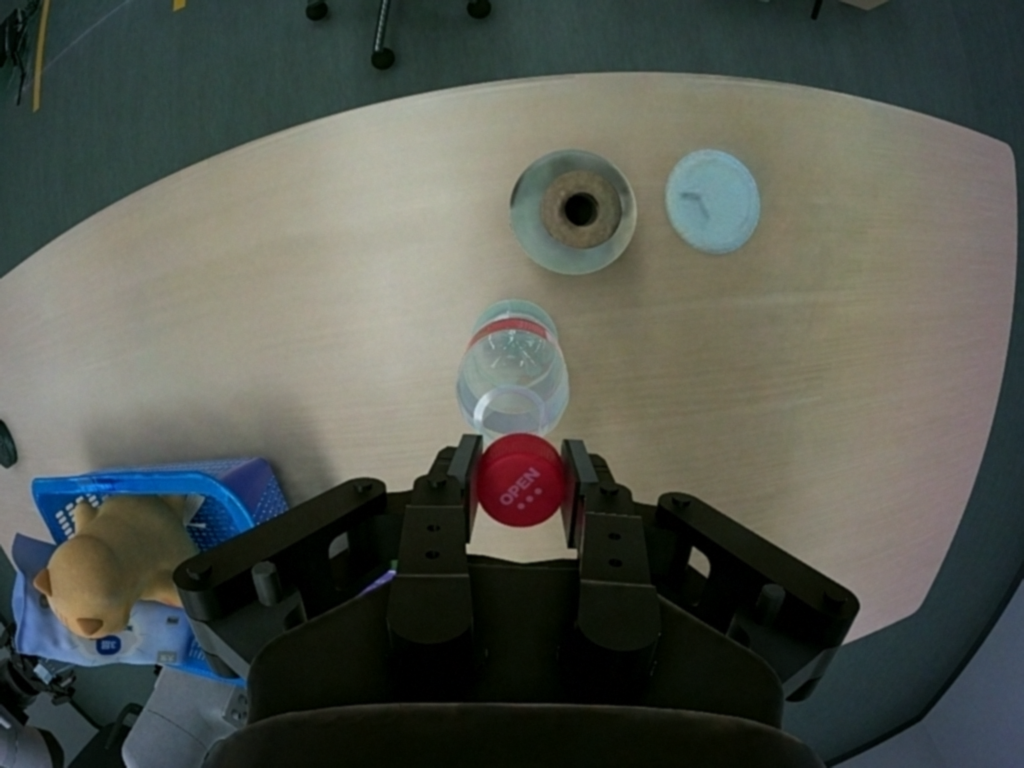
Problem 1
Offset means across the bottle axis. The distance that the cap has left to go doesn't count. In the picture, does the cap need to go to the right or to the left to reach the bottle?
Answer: It needs to go to the left.
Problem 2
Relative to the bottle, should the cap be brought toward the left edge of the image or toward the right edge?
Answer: It should be brought toward the left edge.
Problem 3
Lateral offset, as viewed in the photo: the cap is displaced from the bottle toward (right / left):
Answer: Right
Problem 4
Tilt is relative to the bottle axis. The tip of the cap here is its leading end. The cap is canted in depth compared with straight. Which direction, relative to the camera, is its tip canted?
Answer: Away from the camera
